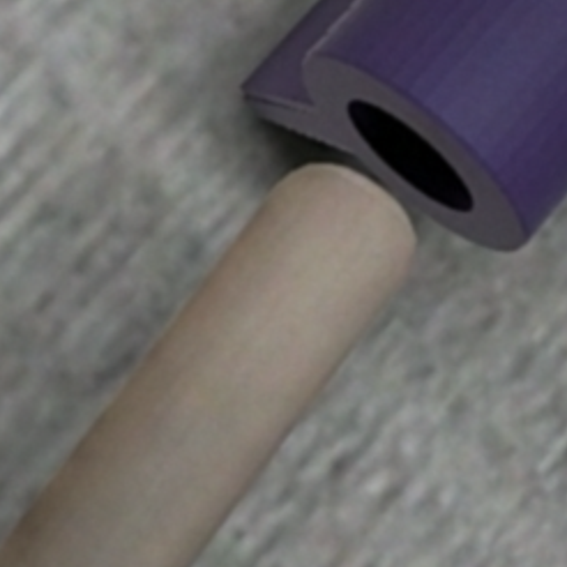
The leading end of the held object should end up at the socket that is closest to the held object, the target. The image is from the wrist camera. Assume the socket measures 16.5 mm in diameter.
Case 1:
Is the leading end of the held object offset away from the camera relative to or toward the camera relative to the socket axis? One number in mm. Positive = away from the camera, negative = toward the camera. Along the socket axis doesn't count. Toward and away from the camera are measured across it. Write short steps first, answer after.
Leading end at x=370, y=192, socket at x=409, y=156
Gap along the axis ≈ 7.7 mm
Pushed straight in, it lands at x=422, y=133
Its miss has a component of 26.0 px toward the camera
Scale that way ≈ 2.89 px/mm
Offset = 26.0 / 2.89 = 9.0 mm
=> -9.0
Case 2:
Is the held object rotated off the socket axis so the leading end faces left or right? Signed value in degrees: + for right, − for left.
-5
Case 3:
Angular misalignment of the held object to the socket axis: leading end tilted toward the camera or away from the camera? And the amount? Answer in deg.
0°
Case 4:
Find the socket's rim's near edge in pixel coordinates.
x=425, y=138
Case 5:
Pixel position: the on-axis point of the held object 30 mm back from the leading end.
x=182, y=450
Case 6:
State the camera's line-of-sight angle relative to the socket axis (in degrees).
74°
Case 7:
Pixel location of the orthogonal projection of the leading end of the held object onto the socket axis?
x=360, y=212
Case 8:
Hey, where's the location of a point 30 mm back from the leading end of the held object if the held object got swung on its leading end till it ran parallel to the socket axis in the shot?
x=159, y=431
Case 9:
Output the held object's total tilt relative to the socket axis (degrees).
5°
